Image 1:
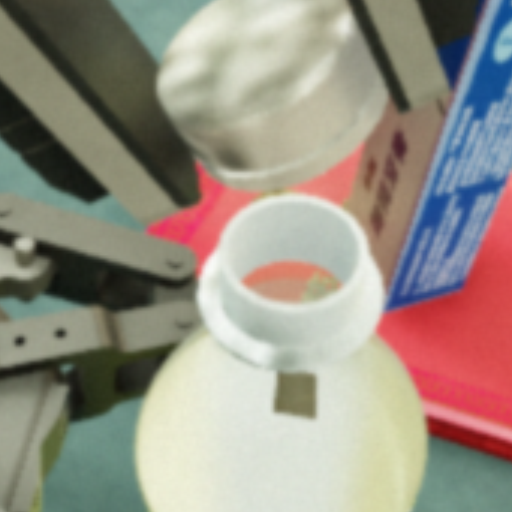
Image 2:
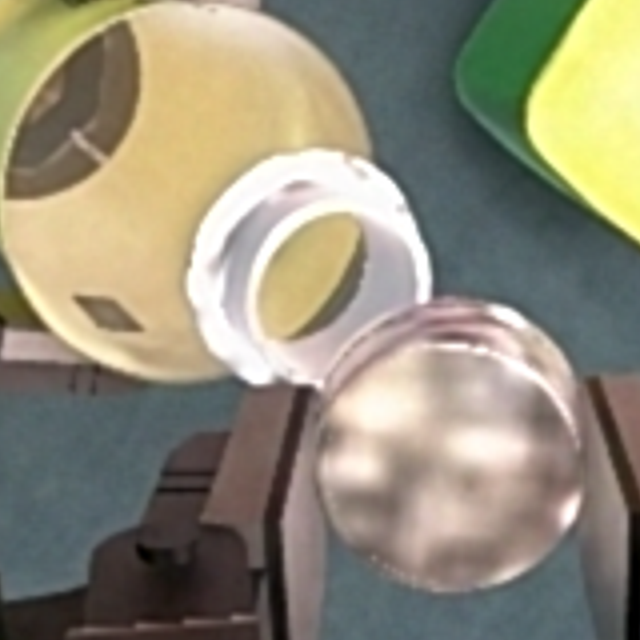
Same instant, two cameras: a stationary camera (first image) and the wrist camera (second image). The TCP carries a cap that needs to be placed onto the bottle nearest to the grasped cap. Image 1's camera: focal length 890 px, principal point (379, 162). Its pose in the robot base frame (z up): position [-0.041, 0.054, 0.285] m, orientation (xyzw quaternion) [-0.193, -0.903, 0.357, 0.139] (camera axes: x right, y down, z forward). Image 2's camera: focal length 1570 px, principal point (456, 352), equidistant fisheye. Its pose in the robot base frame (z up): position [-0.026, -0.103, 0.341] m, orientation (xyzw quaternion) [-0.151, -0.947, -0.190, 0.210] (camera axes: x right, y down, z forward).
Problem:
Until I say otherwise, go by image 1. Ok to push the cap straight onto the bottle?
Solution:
No. Swing the cap's back end 26.3° right and 3.6° to the far side, pivoting on its leading end. Shift the cap 1.8 mm right and 4.7 mm to the far side. Then guide it straight on.

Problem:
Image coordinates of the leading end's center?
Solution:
(291, 108)

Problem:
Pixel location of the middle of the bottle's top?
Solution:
(294, 248)

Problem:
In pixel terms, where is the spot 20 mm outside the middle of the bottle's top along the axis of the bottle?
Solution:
(300, 163)

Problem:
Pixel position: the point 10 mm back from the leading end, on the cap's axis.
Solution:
(258, 55)

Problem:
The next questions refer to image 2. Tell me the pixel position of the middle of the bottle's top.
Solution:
(340, 295)

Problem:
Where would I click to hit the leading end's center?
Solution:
(449, 426)

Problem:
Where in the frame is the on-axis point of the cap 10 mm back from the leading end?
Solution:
(450, 461)

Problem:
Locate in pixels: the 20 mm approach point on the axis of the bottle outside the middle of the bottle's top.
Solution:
(410, 342)

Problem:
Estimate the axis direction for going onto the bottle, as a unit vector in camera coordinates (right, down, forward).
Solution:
[-0.46, -0.30, 0.84]

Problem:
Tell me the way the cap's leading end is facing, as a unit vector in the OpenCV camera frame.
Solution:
[-0.01, -0.30, 0.96]

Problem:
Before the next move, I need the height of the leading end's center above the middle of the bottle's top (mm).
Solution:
35.1

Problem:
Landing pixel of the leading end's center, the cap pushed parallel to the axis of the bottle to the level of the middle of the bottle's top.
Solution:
(321, 331)

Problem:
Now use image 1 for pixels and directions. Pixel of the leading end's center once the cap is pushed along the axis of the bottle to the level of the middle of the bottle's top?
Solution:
(281, 270)
